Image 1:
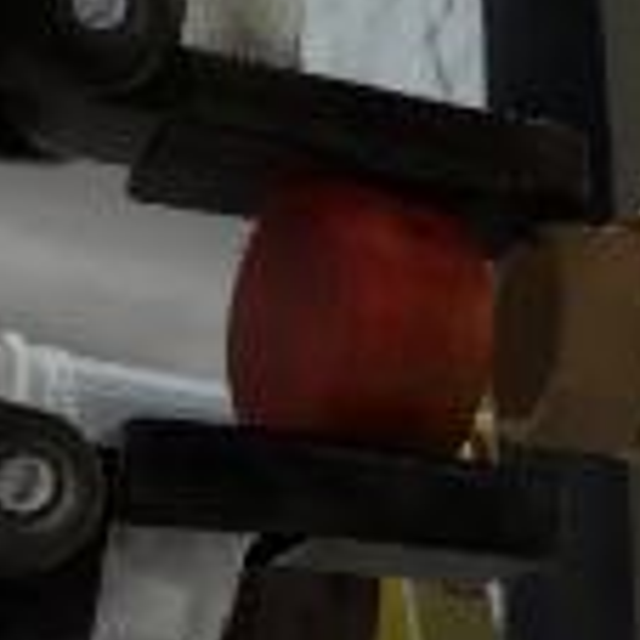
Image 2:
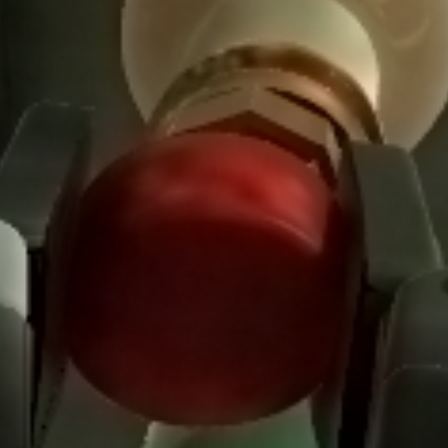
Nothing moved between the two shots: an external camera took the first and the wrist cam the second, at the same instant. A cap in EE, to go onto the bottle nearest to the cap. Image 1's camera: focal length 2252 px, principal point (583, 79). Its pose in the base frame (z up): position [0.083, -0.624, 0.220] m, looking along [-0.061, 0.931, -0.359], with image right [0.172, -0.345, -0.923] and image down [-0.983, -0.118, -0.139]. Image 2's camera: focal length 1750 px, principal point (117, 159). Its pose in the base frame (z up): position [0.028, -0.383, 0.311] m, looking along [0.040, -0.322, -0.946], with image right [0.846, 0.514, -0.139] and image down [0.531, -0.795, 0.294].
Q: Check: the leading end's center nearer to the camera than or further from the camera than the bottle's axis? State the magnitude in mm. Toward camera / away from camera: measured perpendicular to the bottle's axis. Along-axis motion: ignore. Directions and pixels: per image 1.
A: Nearer, 0.4 mm

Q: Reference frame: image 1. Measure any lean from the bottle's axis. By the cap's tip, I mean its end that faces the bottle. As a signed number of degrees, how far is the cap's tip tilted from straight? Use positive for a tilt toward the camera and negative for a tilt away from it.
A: -12.8°

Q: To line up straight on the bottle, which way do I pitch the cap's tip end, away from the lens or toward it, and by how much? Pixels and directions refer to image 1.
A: Toward the lens, 12.8°

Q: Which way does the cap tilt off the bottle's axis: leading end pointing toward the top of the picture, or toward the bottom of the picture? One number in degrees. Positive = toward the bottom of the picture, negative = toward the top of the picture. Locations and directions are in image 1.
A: +4.8

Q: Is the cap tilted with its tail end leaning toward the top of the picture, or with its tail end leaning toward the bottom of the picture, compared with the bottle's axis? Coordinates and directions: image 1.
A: Up
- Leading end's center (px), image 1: (418, 348)
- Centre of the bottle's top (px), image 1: (523, 330)
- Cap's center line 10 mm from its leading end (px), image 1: (319, 329)
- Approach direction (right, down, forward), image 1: [0.92, 0.14, 0.36]
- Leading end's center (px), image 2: (206, 243)
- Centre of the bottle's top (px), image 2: (241, 215)
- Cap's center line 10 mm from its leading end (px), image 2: (196, 306)
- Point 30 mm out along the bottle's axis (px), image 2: (215, 335)
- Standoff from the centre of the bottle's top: 9.8 mm
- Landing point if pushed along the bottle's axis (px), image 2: (215, 209)
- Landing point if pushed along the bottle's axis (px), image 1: (522, 359)

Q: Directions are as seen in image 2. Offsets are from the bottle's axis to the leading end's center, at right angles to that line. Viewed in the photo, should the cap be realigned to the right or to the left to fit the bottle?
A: Right

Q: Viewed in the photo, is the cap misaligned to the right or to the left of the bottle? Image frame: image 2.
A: Left
